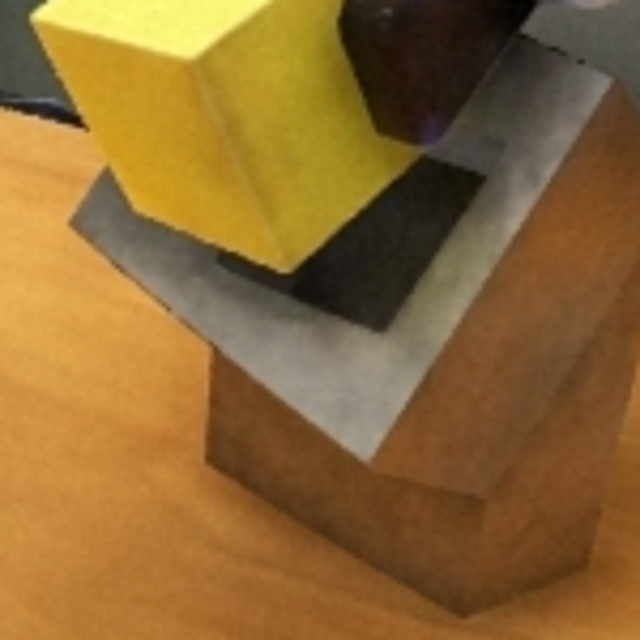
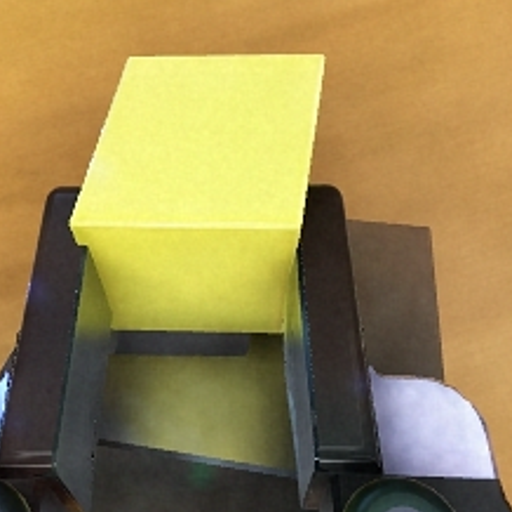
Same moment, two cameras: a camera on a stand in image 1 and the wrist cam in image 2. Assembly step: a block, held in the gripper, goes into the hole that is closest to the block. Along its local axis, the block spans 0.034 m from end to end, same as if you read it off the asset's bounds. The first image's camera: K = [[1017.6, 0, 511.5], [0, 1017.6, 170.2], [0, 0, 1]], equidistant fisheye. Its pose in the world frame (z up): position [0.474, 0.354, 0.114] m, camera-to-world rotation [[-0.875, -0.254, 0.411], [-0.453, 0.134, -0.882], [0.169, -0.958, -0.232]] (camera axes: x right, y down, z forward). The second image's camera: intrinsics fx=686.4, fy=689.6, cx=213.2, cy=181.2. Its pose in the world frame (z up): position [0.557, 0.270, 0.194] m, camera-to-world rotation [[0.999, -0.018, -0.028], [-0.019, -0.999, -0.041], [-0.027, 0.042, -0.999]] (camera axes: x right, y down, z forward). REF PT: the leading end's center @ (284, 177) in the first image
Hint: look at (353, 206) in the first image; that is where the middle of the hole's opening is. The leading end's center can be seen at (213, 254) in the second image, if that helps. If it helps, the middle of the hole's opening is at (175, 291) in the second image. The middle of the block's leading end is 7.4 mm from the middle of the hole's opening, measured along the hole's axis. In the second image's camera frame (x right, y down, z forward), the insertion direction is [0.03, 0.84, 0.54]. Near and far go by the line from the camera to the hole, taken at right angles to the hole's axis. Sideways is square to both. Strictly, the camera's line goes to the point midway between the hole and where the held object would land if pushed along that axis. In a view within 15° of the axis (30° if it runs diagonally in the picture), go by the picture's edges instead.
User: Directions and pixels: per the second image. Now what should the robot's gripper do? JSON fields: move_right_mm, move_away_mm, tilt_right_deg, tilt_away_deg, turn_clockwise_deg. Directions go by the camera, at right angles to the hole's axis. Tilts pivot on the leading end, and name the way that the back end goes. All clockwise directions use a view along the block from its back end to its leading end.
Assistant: {"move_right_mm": -6.8, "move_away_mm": -0.2, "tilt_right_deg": 1, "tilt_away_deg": 23, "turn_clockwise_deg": 0}
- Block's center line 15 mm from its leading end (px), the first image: (249, 91)
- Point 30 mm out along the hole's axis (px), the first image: (233, 111)
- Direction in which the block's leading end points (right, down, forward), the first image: [0.14, 0.70, 0.70]
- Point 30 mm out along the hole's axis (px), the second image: (163, 140)
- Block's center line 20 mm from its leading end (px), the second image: (209, 190)
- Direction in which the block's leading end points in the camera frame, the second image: [0.03, 0.56, 0.83]
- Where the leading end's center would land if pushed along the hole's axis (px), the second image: (214, 287)
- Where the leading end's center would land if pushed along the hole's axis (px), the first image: (311, 197)
